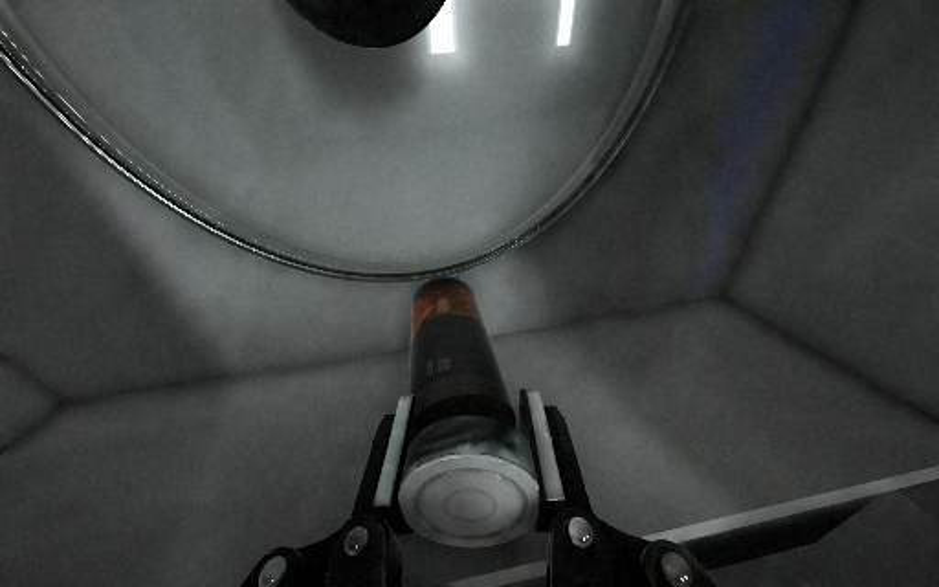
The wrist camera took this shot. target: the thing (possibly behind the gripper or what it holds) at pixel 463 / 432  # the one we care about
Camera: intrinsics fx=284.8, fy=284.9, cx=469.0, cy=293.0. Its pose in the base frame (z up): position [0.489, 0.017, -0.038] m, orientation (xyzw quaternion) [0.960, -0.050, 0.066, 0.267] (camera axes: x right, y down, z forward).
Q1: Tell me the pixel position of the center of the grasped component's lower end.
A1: x=470, y=462

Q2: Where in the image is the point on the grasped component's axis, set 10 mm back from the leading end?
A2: x=470, y=495

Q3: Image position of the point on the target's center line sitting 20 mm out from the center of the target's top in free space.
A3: x=472, y=492

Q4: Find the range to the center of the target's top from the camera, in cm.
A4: 11.6 cm

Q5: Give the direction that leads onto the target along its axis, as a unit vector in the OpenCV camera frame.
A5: [-0.15, -0.51, 0.85]

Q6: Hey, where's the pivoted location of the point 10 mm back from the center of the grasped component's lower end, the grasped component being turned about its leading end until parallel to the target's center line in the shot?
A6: x=475, y=497

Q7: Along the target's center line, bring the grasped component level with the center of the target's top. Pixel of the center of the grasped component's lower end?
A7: x=464, y=424

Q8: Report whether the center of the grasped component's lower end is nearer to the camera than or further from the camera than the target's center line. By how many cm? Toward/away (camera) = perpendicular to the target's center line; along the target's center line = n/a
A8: nearer, 0.43 cm

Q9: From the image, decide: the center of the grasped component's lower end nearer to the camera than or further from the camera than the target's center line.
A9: nearer

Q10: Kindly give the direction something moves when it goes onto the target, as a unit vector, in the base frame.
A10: [0.00, 0.00, -1.00]

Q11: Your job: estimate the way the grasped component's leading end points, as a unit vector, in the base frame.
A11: [0.15, -0.14, -0.98]

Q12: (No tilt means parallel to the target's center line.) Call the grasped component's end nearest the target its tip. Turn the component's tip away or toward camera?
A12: toward

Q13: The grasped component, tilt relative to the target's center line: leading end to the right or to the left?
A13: right

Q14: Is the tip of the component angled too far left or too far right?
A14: Too far right

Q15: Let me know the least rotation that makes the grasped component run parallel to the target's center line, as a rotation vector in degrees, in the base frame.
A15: [8, 9, 0]

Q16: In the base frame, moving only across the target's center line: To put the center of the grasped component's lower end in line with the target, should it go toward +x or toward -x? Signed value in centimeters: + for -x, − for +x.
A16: 0.07

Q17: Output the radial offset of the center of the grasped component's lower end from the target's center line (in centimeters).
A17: 0.43 cm
